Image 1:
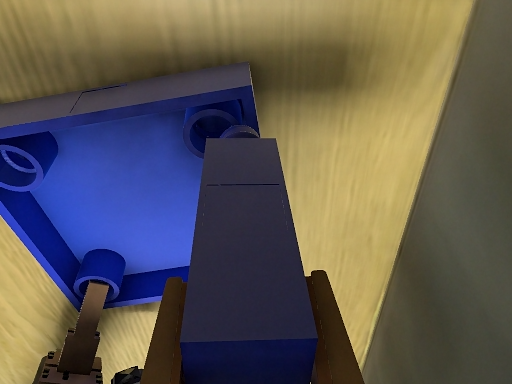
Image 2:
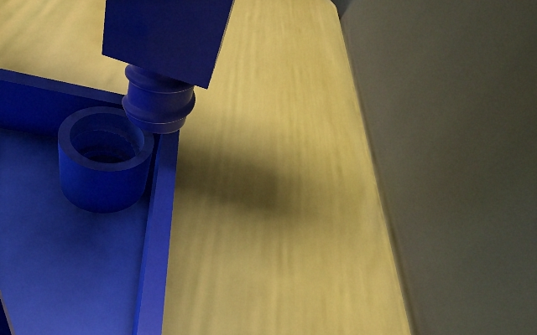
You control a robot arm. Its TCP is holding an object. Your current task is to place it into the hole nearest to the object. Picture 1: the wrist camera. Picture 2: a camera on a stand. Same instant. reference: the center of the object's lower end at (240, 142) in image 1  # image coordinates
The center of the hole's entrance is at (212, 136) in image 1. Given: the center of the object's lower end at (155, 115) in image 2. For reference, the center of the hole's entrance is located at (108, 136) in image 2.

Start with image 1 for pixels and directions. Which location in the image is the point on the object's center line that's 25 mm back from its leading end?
(241, 168)
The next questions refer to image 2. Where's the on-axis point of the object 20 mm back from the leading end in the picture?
(165, 65)
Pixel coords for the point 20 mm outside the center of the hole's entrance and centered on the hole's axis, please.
(111, 94)
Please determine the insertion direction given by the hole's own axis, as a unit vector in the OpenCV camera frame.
[-0.35, 0.63, 0.69]
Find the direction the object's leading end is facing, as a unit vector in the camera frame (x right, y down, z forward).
[-0.34, 0.71, 0.61]
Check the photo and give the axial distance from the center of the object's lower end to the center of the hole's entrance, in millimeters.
13.1
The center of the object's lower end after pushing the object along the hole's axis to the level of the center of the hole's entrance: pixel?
(150, 141)
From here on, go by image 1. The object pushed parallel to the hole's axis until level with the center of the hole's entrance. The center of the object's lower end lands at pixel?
(239, 129)
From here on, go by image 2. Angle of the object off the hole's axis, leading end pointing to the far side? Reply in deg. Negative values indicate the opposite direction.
-7
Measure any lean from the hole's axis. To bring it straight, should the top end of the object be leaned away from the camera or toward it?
Lean it 7 degrees toward the camera.
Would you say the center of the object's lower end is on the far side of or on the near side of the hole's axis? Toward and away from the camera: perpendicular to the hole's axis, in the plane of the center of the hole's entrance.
Far side
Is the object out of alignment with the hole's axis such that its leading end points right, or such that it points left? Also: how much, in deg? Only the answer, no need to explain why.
0°
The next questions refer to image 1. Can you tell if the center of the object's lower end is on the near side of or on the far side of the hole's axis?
Near side
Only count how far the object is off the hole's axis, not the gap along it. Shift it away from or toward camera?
Away
